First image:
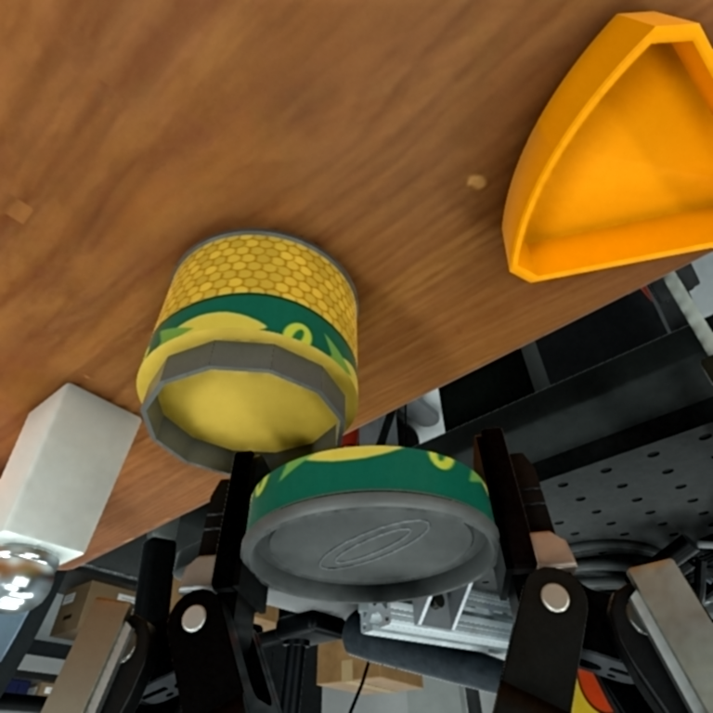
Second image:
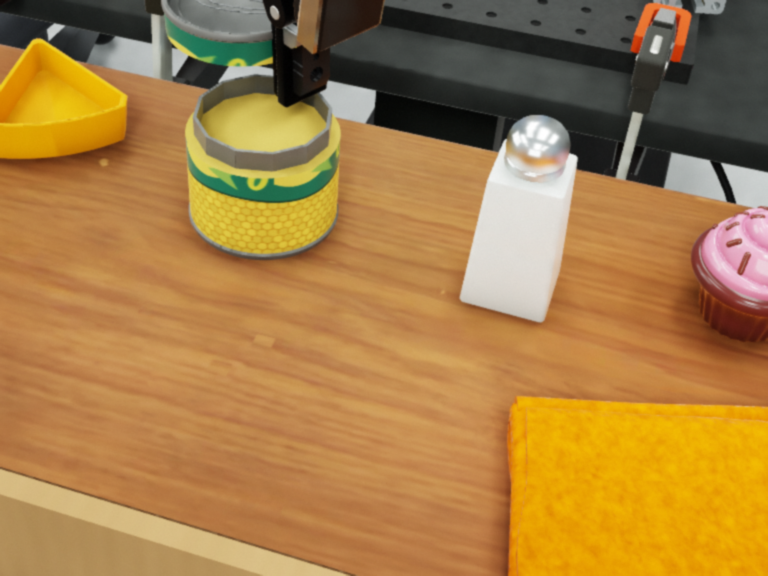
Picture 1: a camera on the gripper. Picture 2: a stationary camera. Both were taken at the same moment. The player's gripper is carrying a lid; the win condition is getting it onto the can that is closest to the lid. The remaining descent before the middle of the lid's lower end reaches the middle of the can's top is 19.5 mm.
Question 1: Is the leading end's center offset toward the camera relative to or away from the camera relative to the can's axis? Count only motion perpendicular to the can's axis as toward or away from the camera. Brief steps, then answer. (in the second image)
The second image: leading end at (243,24), can at (263,112)
The first image: leading end at (369,510), can at (246,430)
Let g be the gap along the axis, d the offset away from the second image's camera, and s the offset to the right in the second image
s ≈ -7.6 mm
In the second image it looks 35.6 mm out along the axis: 0.82 g + 0.57 d + 0.01 s = 35.6
In the first image it looks 35.3 mm across the axis (right is positive): 0.97 d - 0.23 s = 35.3
Solving: g = 19.5 mm, d = 34.6 mm
So: away
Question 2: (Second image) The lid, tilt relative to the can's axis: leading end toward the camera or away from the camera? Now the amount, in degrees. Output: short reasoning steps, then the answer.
If it were straight, the lid would be seen about 60° from end-on
It's seen about 59° from end-on
Its rear end leans 60 - 59 = 1° toward the camera, so its leading end points away from the camera
So: away, 1°
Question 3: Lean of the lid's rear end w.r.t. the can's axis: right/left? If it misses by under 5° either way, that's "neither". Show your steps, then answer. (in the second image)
Leading end at (243,24)
10 mm back along its center line: (242,2)
If it were straight, that would be at (242,2)
The difference has a component of 0.6 px left
At about 2.49 px/mm, that's 0.6 / 2.49 = 0.2 mm
Its rear end leans asin(0.2 / 10) = 1° that way, so its leading end points right
So: neither
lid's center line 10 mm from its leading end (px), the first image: (370,547)
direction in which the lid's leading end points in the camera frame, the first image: [-0.02, -0.73, 0.68]
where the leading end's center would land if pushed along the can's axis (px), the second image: (243,65)
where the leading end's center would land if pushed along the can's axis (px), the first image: (367,446)
